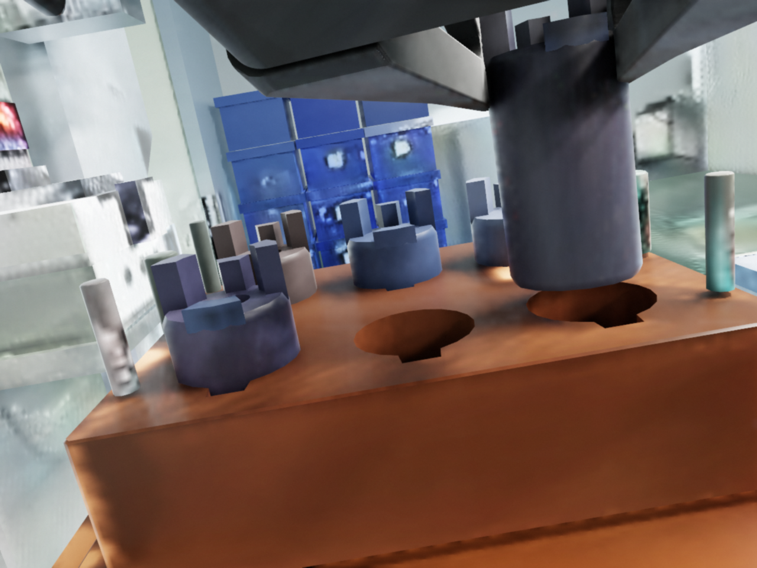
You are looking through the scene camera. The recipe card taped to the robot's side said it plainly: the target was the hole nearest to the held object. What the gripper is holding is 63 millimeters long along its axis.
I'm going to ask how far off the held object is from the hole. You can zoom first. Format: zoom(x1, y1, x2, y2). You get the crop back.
zoom(250, 0, 710, 460)
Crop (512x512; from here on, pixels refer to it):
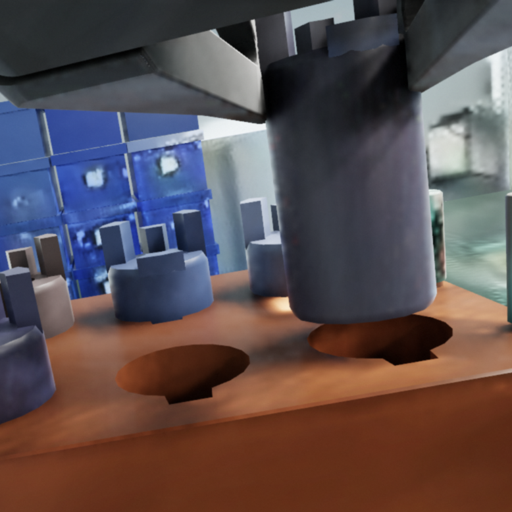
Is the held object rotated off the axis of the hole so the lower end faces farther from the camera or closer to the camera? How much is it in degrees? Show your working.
If it were straight, the held object would be seen about 73° from end-on
It's seen about 76° from end-on
Its back end leans 76 - 73 = 3° farther from the camera, so its lower end points closer to the camera
So: Closer, 3°
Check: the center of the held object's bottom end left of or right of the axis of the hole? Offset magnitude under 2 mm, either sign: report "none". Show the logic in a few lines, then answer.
Lower end at (361, 306), hole at (383, 336)
Gap along the axis ≈ 6.6 mm
Pushed straight in, it lands at (363, 335)
Its miss has a component of 19.2 px left
Scale that way ≈ 4.97 px/mm
Offset = 19.2 / 4.97 = 3.9 mm
So: Left
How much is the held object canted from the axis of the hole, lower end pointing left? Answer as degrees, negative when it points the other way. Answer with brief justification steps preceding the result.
Lower end at (361, 306)
50 mm back along its center line: (335, 60)
If it were straight, that would be at (341, 57)
The difference has a component of 6.5 px left
At about 5.46 px/mm, that's 6.5 / 5.46 = 1.2 mm
Its back end leans asin(1.2 / 50) = 1° that way, so its lower end points right
So: -1
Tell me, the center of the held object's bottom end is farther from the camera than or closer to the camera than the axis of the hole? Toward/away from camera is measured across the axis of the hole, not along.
Farther
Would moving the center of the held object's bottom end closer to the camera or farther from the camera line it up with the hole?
Closer
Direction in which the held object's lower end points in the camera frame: [0.18, 0.96, 0.22]
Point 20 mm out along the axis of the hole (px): (376, 243)
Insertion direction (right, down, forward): [0.17, 0.95, 0.26]
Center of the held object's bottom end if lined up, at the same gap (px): (380, 306)
